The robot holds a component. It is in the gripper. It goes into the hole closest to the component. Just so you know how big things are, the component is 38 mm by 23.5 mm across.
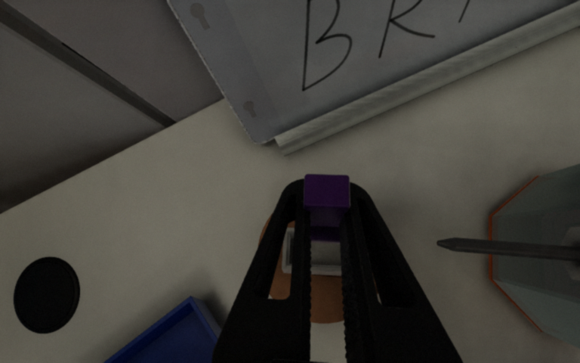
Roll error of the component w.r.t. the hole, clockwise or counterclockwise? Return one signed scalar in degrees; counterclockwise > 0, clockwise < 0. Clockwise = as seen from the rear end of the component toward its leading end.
+4

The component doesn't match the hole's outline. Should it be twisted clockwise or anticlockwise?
clockwise

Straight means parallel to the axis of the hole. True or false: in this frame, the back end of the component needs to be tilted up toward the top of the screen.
False

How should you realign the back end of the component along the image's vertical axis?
Tilt it down

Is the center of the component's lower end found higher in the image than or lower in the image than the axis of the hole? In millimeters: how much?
1 mm higher

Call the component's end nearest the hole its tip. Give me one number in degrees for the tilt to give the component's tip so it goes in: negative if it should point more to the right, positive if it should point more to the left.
-6°

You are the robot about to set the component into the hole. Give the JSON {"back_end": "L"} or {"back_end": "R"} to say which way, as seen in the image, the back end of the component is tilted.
{"back_end": "R"}
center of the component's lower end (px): [316, 254]
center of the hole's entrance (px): [320, 255]
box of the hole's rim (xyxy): [287, 231, 354, 279]
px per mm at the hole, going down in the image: 1.7
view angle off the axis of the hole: 5°
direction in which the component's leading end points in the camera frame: [0.04, 0.38, 0.92]
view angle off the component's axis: 11°

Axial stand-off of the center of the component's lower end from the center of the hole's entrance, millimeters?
Hard to tell when looking along the axis: roughly 0 to 13 mm. A side view would settle it.
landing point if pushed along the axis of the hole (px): [317, 253]
